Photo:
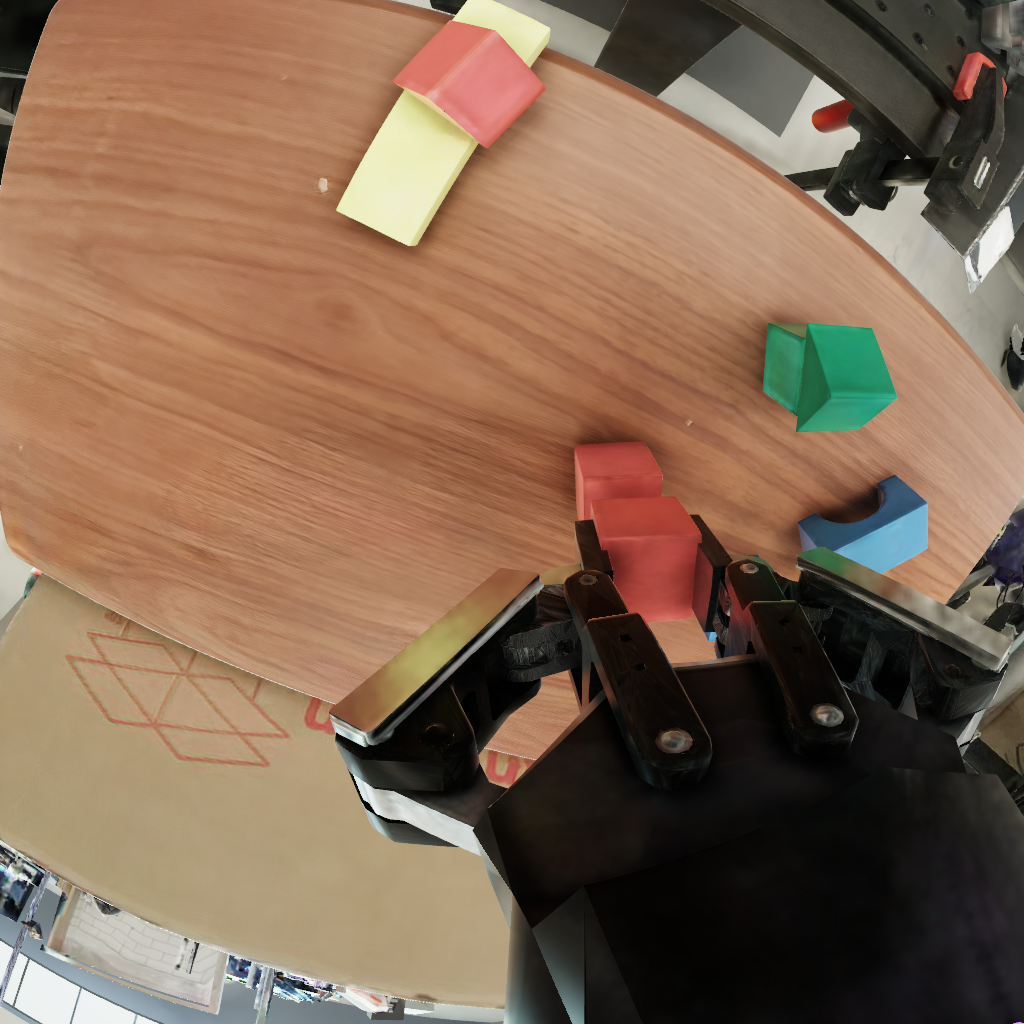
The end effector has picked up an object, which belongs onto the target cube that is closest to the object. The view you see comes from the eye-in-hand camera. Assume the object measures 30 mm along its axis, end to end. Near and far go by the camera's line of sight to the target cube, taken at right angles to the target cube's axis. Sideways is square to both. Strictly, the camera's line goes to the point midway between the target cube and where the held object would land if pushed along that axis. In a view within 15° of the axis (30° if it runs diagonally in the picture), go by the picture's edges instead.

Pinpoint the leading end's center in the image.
(632,536)
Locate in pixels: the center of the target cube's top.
(623,512)
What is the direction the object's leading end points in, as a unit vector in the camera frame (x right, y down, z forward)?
[0.03, -0.38, 0.93]
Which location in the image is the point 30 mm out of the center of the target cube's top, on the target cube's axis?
(639,560)
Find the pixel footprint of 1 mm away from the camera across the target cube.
2.3
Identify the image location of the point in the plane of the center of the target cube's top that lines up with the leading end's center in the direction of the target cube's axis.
(624,513)
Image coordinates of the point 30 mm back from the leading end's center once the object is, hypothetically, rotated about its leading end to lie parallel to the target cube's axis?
(651,592)
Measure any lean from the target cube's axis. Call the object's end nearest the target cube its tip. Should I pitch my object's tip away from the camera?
No.
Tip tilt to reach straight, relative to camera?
8° toward the camera.
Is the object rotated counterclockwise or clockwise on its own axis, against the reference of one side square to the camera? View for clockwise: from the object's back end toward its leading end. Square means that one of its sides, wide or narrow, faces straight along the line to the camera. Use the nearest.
Clockwise
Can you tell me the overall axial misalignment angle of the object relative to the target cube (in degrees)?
8°
